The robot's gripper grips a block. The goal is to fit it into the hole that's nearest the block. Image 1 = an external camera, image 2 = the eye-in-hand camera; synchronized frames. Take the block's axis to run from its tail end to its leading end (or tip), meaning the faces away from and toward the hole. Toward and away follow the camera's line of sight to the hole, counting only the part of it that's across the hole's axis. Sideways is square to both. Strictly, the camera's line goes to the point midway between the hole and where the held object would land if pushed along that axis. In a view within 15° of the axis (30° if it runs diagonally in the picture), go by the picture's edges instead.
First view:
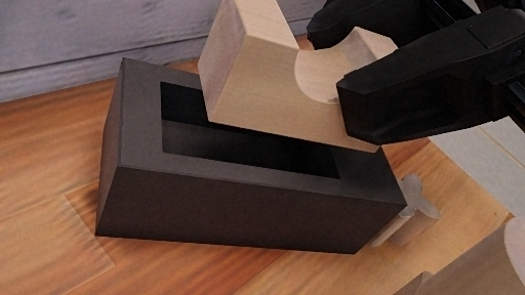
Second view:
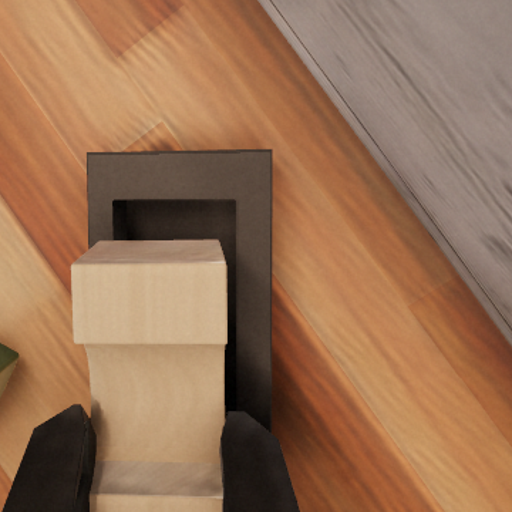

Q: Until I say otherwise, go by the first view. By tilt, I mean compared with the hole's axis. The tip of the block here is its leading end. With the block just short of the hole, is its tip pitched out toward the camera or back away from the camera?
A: Out toward the camera
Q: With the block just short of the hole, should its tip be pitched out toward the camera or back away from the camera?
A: Back away from the camera
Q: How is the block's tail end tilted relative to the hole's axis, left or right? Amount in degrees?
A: 2° left
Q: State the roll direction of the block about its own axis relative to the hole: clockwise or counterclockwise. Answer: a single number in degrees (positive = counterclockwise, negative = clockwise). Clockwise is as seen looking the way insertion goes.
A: 1
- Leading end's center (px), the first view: (287, 110)
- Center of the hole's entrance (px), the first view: (251, 130)
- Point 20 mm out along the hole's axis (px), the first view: (276, 89)
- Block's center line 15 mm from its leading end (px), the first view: (307, 74)
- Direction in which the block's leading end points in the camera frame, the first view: [-0.40, 0.71, 0.58]
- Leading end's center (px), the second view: (161, 363)
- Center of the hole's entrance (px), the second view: (174, 319)
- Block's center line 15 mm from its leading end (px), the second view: (156, 388)
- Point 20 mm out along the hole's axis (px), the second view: (163, 343)
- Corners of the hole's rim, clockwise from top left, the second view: (112, 199), (236, 199), (236, 440), (116, 431)
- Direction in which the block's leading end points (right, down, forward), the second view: [0.09, -0.08, 0.99]
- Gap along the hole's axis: 13.7 mm
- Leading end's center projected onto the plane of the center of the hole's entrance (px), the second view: (168, 344)
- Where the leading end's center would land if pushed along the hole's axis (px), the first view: (270, 137)
